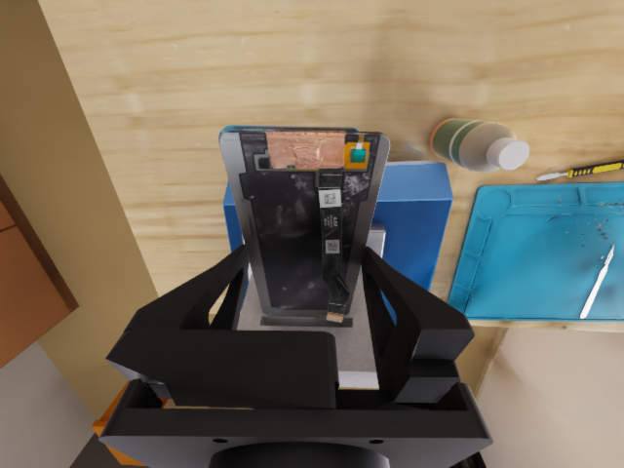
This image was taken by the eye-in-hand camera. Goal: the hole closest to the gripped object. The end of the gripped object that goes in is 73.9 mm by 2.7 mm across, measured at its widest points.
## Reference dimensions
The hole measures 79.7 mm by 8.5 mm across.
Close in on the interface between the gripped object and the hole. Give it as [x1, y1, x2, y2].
[60, 80, 410, 430]
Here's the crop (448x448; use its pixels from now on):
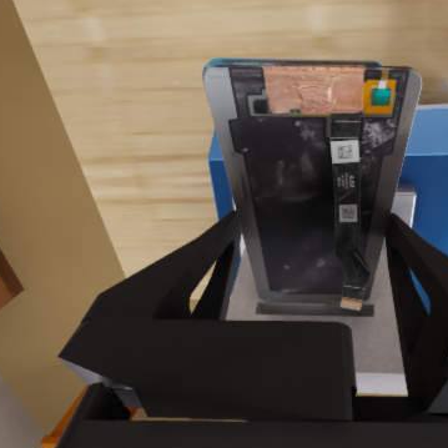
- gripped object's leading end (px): (313,299)
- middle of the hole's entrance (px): (314,309)
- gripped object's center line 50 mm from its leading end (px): (313,256)
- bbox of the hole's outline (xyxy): [254, 302, 374, 317]
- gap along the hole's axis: 4.7 mm
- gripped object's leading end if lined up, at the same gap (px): (313,306)
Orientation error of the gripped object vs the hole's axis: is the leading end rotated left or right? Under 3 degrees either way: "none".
left
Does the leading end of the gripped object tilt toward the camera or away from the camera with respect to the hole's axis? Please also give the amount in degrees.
away, 1 degree
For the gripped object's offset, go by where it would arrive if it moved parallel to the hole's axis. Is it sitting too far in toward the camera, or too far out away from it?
Too far out away from it
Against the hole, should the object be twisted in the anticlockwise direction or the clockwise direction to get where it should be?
clockwise
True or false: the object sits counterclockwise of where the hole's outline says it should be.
True.
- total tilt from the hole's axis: 4 degrees
